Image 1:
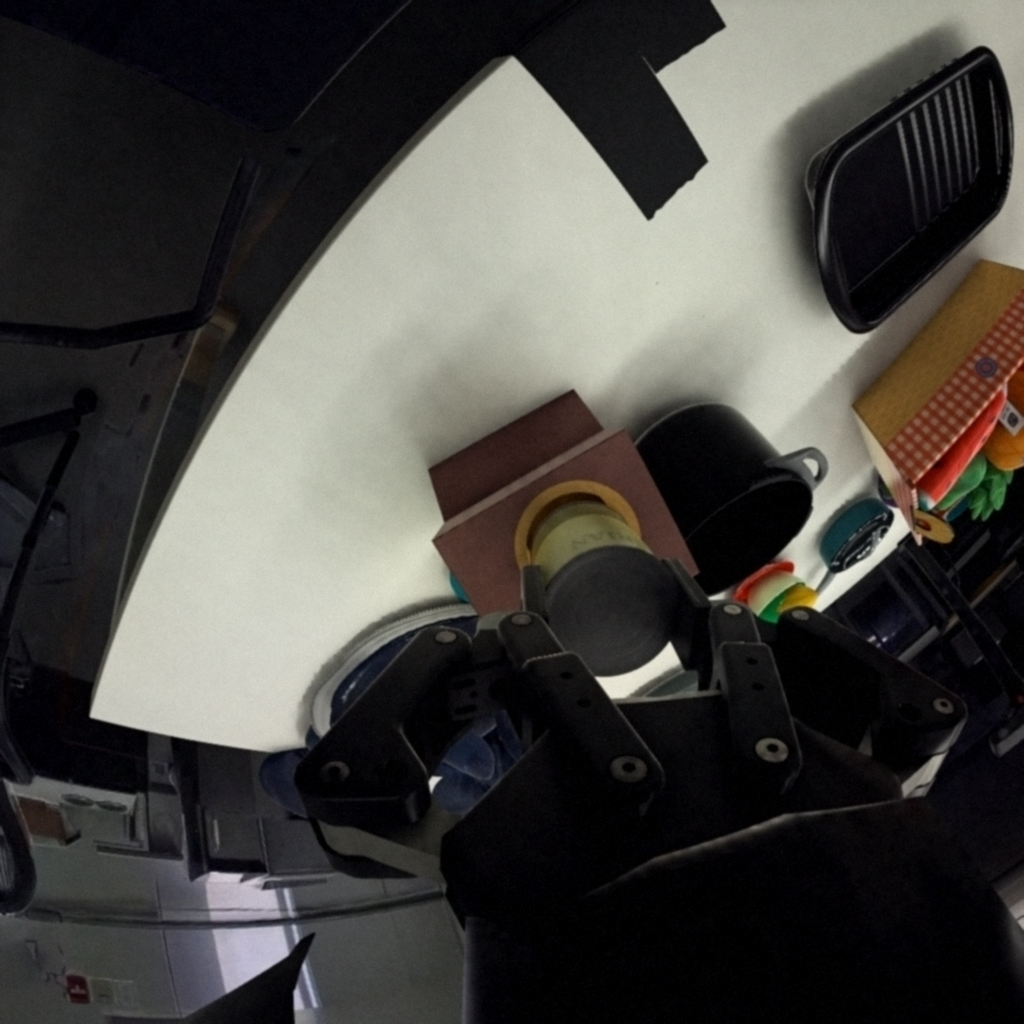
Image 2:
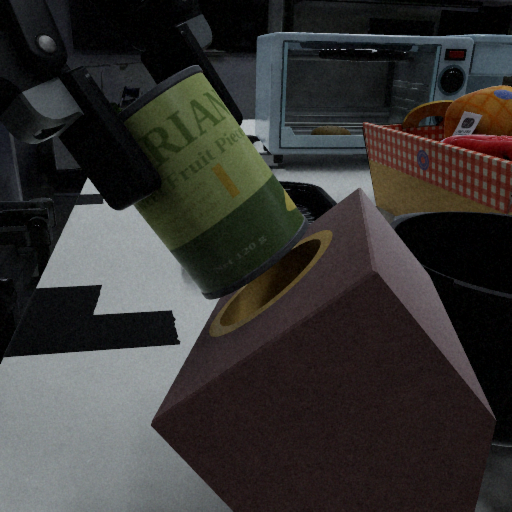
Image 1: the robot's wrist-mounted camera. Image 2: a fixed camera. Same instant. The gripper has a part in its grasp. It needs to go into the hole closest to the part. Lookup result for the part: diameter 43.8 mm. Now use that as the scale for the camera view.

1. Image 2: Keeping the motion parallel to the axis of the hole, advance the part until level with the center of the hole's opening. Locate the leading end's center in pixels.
(273, 278)
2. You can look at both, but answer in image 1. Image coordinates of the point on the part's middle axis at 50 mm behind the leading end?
(605, 601)
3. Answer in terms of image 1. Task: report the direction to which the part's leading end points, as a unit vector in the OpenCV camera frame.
[-0.01, -0.23, 0.97]
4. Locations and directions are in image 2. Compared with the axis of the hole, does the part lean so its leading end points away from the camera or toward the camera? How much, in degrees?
away, 4 degrees
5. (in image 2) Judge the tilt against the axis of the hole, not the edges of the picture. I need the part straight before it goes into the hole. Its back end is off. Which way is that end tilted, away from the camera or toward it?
Toward the camera.
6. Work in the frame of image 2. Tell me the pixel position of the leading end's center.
(255, 258)
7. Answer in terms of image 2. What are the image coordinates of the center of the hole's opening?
(269, 281)
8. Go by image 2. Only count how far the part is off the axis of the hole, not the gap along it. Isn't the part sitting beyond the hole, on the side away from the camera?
No
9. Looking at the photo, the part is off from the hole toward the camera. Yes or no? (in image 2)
Yes
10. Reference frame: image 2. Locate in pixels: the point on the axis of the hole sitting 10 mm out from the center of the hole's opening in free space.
(250, 259)
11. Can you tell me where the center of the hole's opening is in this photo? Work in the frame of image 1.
(578, 544)
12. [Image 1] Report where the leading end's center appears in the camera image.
(583, 553)
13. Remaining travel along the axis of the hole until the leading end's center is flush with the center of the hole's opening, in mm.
9 mm
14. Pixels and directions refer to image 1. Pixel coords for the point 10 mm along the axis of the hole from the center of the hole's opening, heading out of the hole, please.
(582, 549)
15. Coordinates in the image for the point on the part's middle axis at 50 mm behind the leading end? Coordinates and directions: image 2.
(165, 136)
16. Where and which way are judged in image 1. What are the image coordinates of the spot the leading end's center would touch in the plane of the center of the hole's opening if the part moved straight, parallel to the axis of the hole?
(580, 548)
